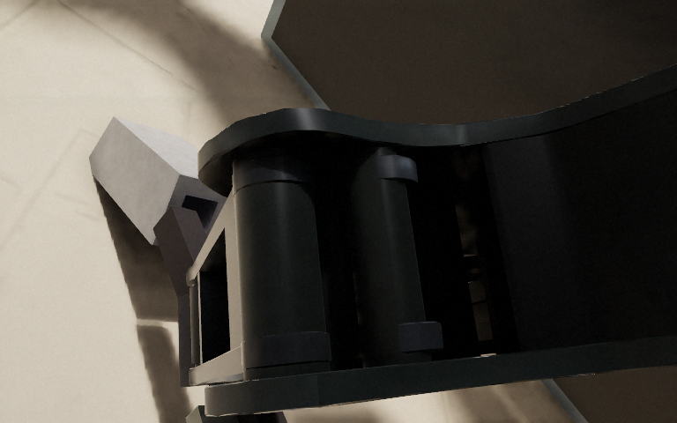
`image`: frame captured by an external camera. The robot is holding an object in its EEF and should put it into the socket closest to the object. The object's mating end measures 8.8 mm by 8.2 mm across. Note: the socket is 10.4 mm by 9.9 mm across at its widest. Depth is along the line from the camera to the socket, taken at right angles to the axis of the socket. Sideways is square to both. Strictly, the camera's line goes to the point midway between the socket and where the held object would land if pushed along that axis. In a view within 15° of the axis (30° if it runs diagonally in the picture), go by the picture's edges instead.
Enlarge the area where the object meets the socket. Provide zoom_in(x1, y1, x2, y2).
zoom_in(90, 170, 240, 320)
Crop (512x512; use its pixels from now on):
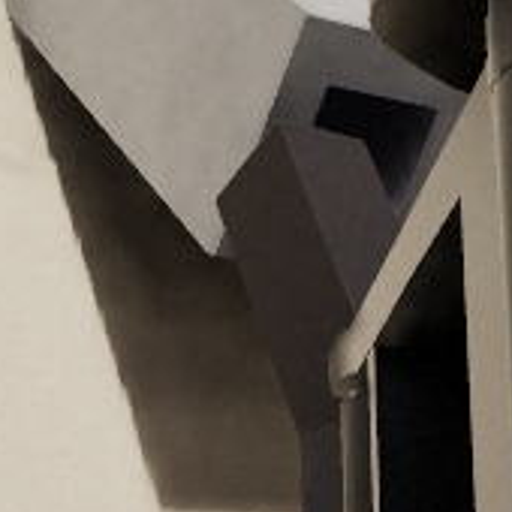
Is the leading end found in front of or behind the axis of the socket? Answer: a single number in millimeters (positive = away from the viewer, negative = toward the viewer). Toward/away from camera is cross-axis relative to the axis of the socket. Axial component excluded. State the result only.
-5.6
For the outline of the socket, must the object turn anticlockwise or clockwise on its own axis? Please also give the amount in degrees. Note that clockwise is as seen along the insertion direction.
Anticlockwise, 4 degrees
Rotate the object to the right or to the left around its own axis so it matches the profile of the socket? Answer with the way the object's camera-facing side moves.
Left
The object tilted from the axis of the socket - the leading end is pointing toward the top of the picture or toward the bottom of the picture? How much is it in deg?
Up, 17 degrees
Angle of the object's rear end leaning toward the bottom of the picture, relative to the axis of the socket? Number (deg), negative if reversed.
17
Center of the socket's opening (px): (360, 158)
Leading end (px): (289, 168)
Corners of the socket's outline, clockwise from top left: (328, 84), (439, 109), (391, 227), (280, 208)
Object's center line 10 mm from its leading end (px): (326, 267)
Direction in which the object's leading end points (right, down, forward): [-0.43, -0.70, 0.57]
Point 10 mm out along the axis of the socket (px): (417, 212)
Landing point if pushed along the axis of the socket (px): (275, 153)
